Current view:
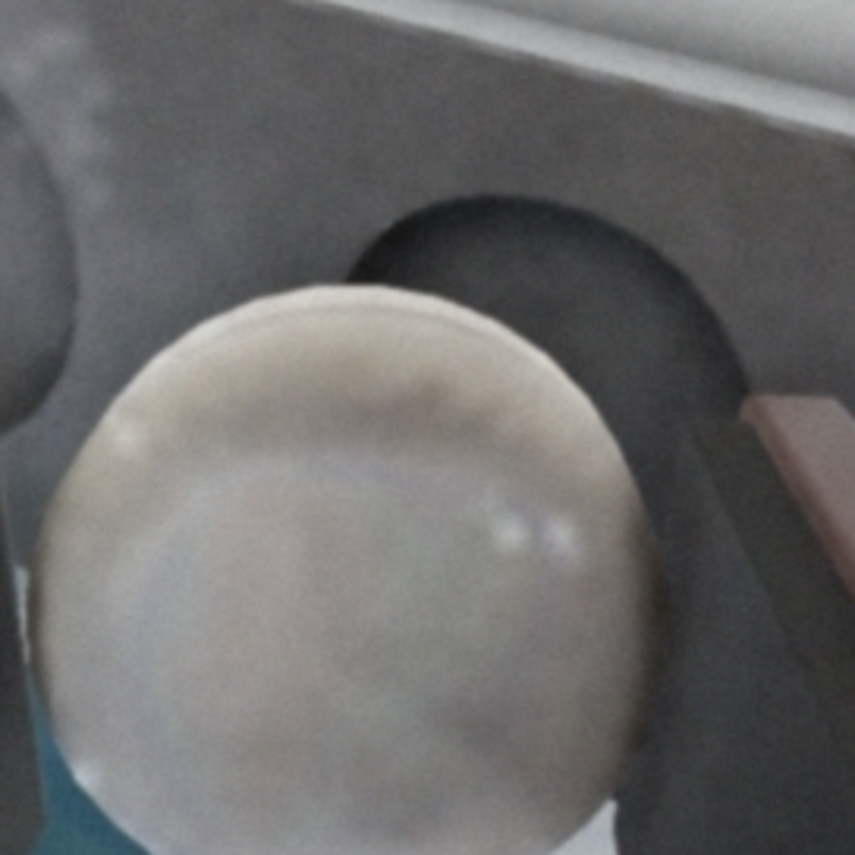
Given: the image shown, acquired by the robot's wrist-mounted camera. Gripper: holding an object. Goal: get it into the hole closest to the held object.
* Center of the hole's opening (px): (502, 447)
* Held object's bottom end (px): (353, 571)
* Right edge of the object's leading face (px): (638, 583)
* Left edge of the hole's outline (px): (280, 415)
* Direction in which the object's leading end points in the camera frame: [0.03, -0.40, 0.91]
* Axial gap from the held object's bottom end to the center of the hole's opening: 29.1 mm
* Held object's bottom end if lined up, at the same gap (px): (358, 620)
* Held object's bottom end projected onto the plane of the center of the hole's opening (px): (500, 408)
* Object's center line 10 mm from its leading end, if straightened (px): (277, 654)
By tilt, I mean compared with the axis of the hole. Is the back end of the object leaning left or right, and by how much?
Right, 20.0°
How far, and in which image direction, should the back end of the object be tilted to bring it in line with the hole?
20.0° to the left
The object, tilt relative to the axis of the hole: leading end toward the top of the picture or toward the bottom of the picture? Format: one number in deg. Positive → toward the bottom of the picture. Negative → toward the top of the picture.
4.8
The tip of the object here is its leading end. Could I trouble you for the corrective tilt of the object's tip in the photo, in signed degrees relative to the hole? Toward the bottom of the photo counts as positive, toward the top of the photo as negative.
-4.8°
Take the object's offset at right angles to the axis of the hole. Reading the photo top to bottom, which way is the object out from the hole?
Toward the top
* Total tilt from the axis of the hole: 20.7°
